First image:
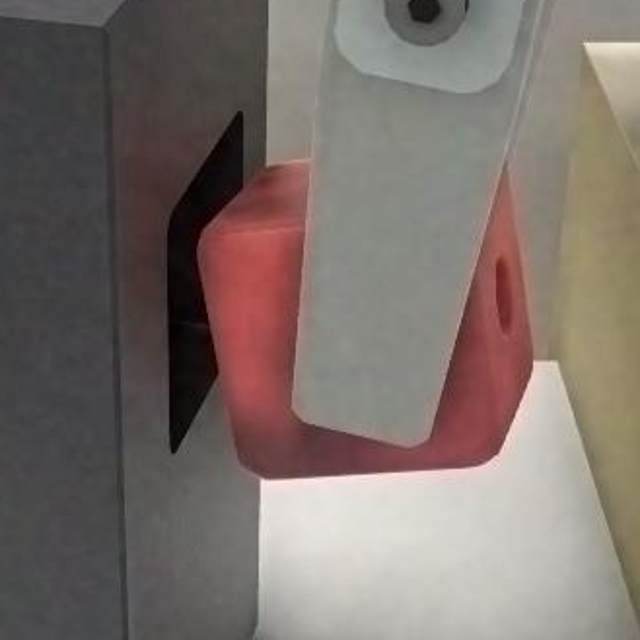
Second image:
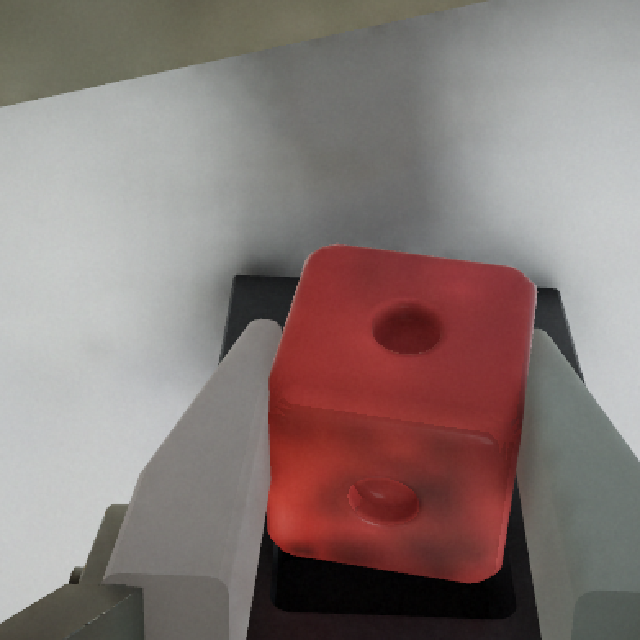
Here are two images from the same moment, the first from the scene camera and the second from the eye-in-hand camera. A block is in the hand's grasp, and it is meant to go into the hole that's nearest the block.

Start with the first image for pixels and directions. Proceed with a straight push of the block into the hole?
No. Swing the block's back end 13° down in the image and 6° farther from the camera, pivoting on its leading end. Turn it 10° counterclockwise, as seen from its back end. Move the block 0.43 cm up in the image and 0.16 cm closer to the camera. Then slide it straight in.

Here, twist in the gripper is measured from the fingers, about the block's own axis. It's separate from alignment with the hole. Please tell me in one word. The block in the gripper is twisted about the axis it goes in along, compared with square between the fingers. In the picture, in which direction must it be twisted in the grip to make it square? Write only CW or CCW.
CCW
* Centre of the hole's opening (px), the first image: (207, 280)
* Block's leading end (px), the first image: (247, 320)
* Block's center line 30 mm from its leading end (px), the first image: (478, 298)
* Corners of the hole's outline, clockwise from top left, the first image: (243, 102), (241, 331), (169, 464), (166, 219)
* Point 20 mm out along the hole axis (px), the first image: (360, 301)
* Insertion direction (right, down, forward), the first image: [-0.96, -0.16, 0.24]
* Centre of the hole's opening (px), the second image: (391, 534)
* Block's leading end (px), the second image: (397, 486)
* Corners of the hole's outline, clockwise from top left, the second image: (281, 461), (495, 469), (518, 620), (268, 611)
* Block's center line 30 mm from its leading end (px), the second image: (406, 343)
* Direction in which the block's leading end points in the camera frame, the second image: [-0.02, 0.75, 0.66]
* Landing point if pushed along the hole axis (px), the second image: (395, 515)
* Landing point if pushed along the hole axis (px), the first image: (205, 314)
